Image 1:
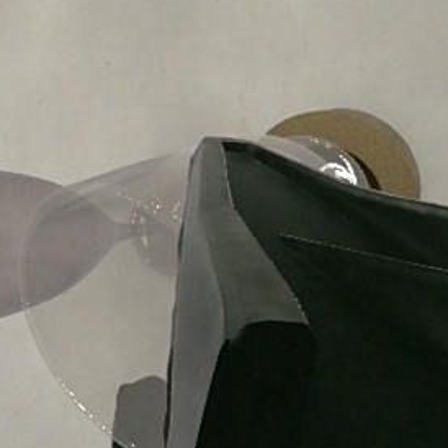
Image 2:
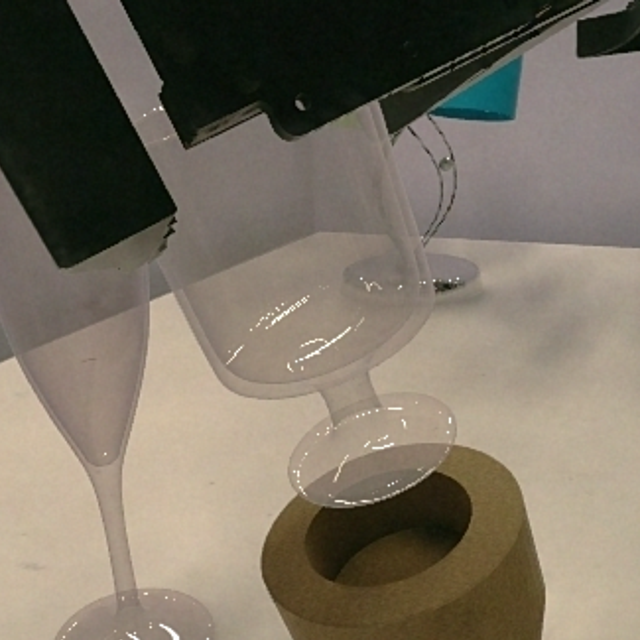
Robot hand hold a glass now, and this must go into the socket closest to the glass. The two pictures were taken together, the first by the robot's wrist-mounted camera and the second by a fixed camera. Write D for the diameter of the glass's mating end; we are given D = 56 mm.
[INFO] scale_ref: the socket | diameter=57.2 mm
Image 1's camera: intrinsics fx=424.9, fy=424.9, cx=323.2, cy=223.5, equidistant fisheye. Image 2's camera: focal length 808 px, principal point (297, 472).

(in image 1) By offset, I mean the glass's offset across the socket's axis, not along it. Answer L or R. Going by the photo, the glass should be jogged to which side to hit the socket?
R
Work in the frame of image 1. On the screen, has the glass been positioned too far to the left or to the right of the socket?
It has been positioned too far to the left.
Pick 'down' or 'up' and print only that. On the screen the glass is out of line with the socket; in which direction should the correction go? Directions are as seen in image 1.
down
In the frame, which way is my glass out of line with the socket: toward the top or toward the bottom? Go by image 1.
top
